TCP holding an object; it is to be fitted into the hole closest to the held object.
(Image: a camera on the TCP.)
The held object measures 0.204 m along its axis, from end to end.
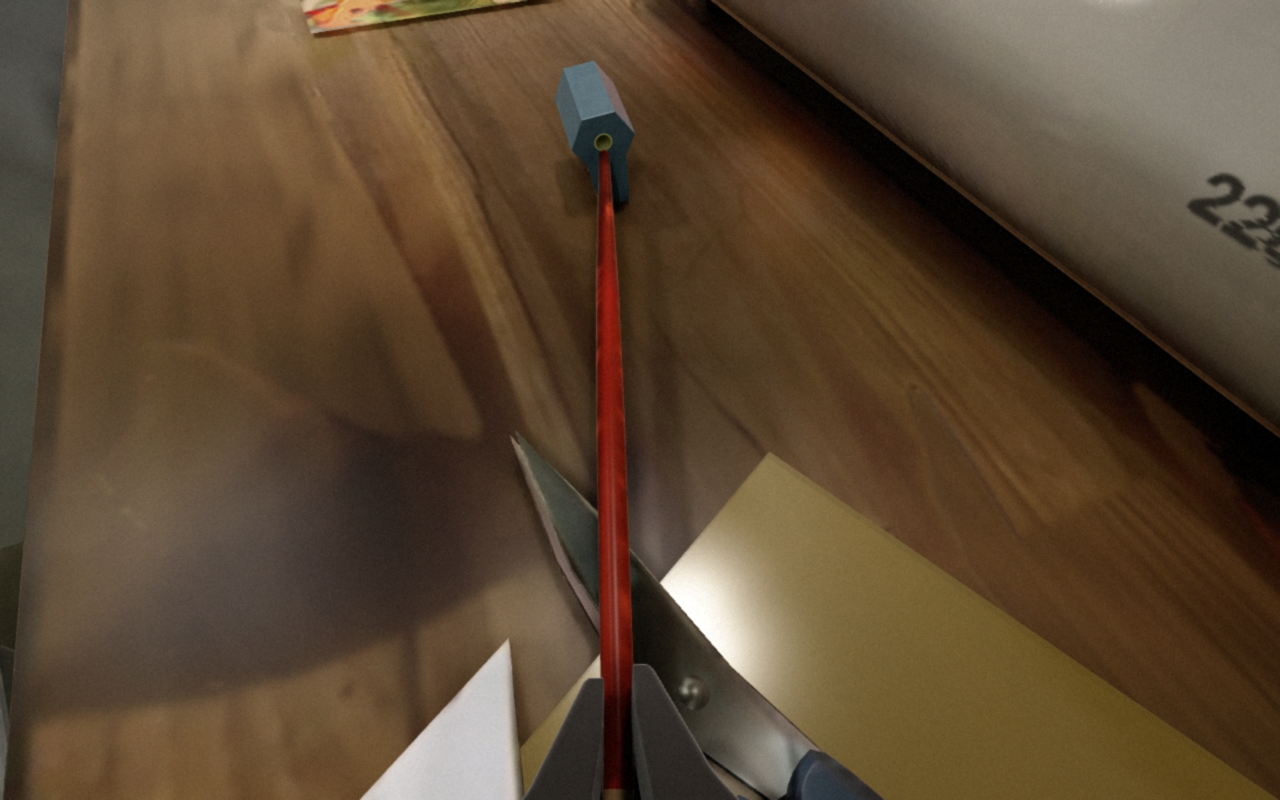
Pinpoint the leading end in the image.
[604, 153]
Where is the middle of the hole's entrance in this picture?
[603, 142]
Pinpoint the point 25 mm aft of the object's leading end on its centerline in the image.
[604, 201]
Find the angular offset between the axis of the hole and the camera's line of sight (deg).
34
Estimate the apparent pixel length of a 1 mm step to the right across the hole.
3.1
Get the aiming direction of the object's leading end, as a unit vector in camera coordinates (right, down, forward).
[-0.04, -0.82, 0.58]
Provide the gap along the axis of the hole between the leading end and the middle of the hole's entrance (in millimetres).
2.1
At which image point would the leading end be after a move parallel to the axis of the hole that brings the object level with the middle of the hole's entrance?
[602, 149]
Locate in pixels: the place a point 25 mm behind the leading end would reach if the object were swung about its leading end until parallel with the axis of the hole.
[621, 199]
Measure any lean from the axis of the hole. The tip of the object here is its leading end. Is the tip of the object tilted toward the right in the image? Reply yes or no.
yes
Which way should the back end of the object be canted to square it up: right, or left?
It should be canted right.
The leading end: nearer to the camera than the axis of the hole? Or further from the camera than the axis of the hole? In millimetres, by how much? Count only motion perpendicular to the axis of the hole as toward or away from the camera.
2.4 mm further
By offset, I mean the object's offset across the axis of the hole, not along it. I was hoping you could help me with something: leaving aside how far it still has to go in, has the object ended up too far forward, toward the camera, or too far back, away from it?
back
